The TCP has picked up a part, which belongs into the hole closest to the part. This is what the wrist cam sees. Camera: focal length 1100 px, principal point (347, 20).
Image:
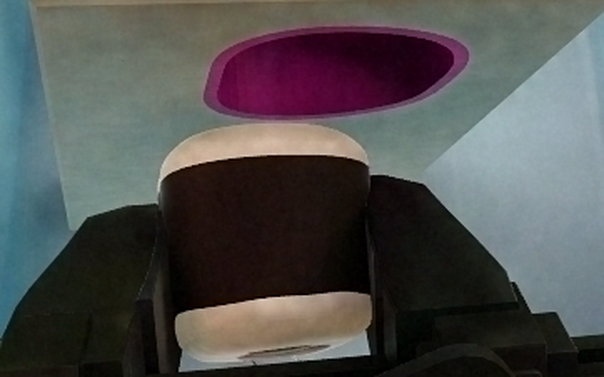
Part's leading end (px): (255, 142)
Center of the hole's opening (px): (330, 77)
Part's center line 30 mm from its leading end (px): (271, 329)
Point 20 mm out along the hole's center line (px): (342, 198)
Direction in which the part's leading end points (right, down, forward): [-0.11, -0.93, 0.34]
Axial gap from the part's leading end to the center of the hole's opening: 8 mm
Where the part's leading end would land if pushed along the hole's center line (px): (251, 94)
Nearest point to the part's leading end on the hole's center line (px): (335, 126)

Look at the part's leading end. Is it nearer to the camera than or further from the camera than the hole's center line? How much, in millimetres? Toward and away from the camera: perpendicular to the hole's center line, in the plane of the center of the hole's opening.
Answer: Further, 6 mm

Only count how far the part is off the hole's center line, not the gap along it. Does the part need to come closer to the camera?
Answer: Yes.
